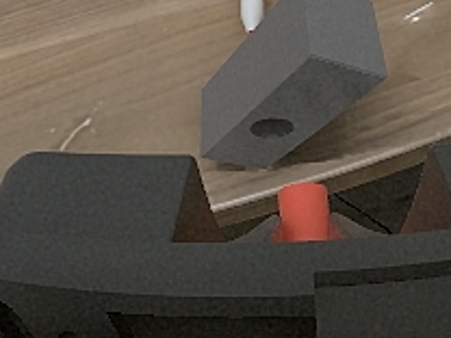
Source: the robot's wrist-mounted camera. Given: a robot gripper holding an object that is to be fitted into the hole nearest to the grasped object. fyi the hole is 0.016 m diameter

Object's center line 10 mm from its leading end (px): [305, 220]

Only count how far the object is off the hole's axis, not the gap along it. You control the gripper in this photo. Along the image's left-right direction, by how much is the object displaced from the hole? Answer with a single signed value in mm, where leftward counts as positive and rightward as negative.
-8.3 mm

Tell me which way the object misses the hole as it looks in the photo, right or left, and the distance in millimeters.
Right, 8.3 millimeters
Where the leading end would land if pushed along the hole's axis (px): [294, 108]
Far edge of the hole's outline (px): [273, 138]

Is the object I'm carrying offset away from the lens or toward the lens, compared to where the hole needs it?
It's offset toward the lens.
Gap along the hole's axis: 29.7 mm

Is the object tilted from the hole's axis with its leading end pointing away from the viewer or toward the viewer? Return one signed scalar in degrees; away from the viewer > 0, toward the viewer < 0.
0

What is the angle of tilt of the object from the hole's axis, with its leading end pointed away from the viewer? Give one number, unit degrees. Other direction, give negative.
0
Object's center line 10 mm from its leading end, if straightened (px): [305, 220]
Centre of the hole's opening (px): [272, 128]
